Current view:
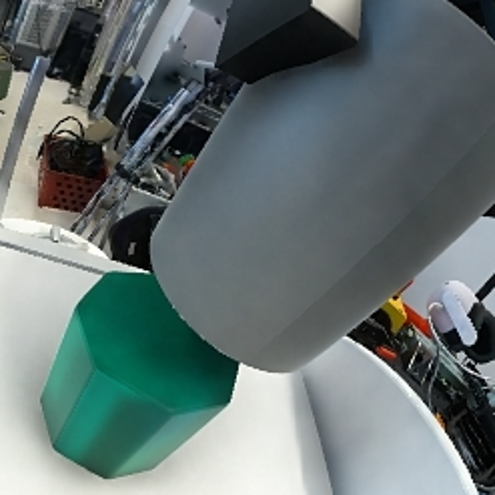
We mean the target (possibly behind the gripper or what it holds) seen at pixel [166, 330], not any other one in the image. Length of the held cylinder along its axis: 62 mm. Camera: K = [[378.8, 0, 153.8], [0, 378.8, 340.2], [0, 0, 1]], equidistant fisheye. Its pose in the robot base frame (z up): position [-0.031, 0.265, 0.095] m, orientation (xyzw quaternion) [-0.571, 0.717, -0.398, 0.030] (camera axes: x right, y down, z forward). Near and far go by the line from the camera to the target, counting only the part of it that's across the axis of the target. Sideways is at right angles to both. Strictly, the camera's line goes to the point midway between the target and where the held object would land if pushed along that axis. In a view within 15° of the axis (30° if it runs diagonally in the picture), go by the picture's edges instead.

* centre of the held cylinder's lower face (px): (239, 286)
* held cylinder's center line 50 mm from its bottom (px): (403, 97)
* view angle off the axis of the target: 49 deg
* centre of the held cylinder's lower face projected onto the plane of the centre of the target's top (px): (204, 331)
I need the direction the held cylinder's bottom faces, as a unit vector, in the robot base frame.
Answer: [0.07, -0.01, -1.00]
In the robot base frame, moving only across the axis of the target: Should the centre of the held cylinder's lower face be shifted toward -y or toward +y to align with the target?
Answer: +y
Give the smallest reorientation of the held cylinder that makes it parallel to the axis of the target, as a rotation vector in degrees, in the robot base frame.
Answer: [1, 4, 0]
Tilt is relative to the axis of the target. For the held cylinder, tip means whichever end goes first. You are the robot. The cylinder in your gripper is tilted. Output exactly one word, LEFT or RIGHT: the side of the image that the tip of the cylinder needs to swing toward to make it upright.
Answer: RIGHT
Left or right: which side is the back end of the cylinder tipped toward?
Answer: Right
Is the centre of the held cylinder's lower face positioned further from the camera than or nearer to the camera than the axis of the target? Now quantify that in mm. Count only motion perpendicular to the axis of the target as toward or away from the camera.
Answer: further, 8.1 mm
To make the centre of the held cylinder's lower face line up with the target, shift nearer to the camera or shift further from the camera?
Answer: nearer
